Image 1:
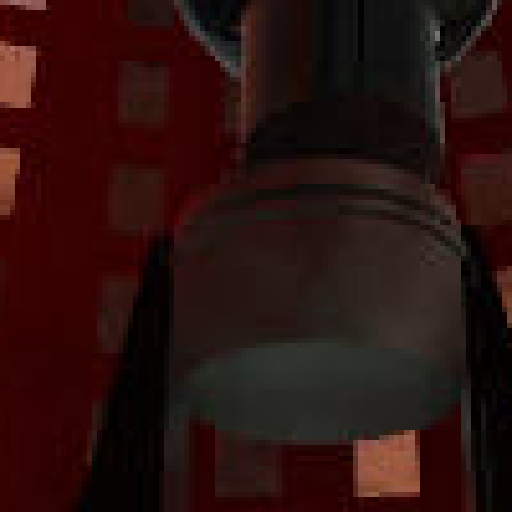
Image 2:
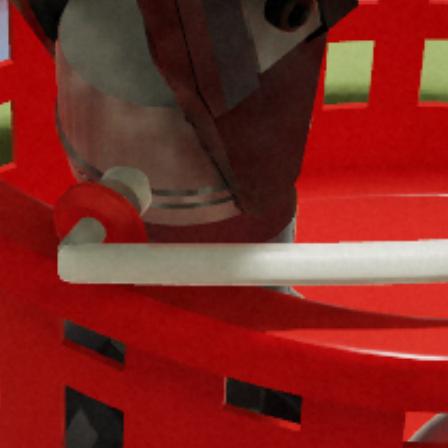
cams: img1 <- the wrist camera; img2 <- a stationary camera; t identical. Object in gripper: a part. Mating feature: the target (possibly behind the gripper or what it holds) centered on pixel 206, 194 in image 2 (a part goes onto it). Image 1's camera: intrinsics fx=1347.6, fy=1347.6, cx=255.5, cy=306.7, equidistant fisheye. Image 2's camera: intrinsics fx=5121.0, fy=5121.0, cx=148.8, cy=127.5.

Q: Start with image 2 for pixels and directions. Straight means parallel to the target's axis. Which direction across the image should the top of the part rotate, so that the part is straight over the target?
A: Right
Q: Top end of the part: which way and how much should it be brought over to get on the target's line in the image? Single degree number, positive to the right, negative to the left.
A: 6°
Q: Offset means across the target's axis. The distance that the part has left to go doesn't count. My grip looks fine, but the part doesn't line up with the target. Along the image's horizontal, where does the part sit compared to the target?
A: To the left of it.
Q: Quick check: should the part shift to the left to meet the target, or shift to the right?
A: It should shift to the right.
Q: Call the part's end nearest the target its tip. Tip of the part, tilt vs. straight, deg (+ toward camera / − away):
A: -6°
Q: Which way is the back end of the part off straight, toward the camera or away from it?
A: Toward the camera, by 6°.
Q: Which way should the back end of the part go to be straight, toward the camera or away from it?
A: Away from the camera, by 6°.
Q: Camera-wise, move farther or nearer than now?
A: Nearer
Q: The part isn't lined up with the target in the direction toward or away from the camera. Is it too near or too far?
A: Too far
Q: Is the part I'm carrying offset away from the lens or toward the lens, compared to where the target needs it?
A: It's offset away from the lens.
